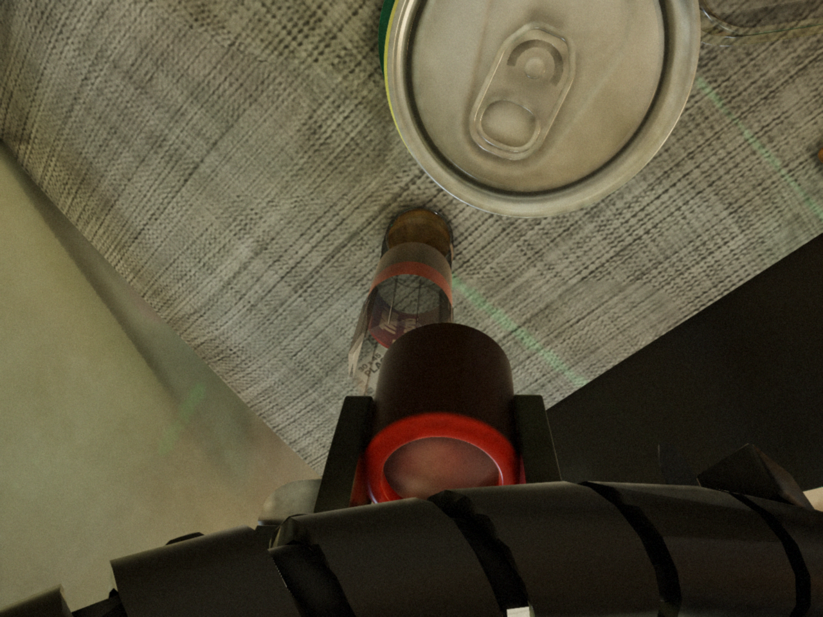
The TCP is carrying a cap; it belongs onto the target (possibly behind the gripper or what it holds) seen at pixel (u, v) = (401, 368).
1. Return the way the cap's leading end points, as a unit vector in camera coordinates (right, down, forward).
[0.06, -0.50, 0.87]
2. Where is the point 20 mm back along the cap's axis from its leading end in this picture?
(444, 426)
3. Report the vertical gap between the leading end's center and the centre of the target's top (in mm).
7
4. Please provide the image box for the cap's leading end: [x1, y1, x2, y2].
[379, 321, 512, 429]
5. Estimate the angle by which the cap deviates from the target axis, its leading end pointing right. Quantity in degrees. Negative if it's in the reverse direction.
1
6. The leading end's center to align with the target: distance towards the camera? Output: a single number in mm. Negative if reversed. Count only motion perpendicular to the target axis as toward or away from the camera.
-1
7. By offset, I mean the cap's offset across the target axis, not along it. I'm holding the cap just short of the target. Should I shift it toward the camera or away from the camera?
I should shift it away from the camera.
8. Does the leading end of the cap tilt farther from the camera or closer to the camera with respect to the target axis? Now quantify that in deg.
4 degrees closer
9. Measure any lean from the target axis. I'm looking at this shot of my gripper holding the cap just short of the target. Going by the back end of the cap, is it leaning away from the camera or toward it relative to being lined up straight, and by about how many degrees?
Away from the camera, 4°
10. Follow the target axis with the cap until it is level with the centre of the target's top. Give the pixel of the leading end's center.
(444, 366)
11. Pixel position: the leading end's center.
(445, 379)
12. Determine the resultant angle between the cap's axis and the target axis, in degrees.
4
